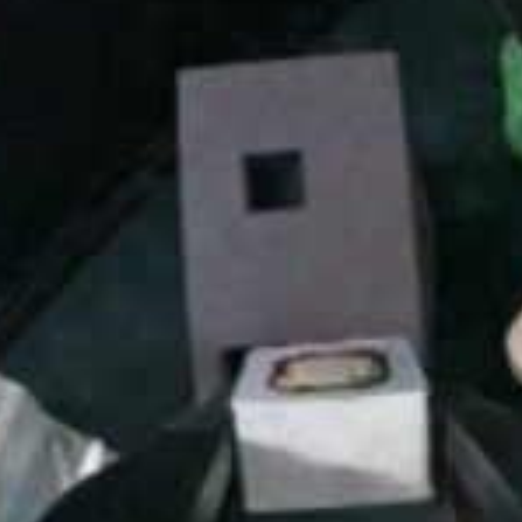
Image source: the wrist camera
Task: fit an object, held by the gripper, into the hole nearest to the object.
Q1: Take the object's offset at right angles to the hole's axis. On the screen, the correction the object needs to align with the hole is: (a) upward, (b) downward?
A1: (b) downward
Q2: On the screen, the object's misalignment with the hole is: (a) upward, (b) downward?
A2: (a) upward
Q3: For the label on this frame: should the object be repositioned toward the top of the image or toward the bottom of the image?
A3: Bottom
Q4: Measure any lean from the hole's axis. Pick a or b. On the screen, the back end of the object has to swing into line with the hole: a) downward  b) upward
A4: b
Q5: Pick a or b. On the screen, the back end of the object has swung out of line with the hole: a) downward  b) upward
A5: a
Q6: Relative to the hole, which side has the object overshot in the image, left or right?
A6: Right
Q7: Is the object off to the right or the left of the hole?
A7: It's off to the right.
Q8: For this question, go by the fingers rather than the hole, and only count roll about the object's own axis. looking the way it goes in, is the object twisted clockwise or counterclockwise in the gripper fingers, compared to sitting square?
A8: counterclockwise
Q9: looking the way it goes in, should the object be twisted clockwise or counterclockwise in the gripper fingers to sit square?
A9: clockwise
